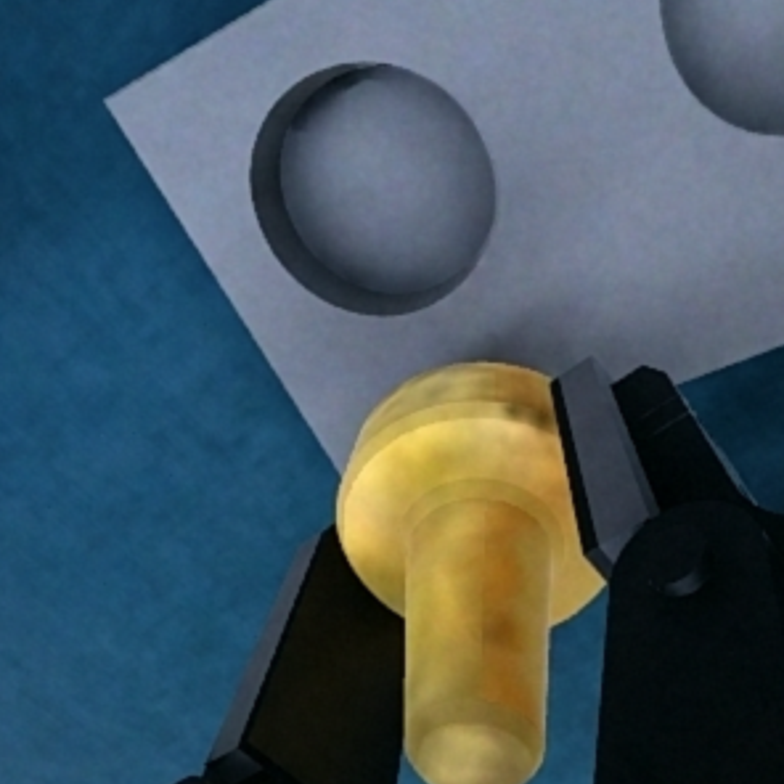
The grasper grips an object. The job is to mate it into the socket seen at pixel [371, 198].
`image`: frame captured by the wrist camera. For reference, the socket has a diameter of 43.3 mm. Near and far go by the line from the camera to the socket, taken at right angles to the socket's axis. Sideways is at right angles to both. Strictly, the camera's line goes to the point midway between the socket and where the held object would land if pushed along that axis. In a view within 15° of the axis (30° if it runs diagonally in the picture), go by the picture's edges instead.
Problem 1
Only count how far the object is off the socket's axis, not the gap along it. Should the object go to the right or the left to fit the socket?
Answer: It should go to the left.

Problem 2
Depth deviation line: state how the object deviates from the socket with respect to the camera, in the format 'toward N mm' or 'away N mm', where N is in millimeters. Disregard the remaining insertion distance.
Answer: away 30 mm

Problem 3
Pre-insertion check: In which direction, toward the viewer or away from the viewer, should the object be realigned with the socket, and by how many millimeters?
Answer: Toward the viewer, 30 mm
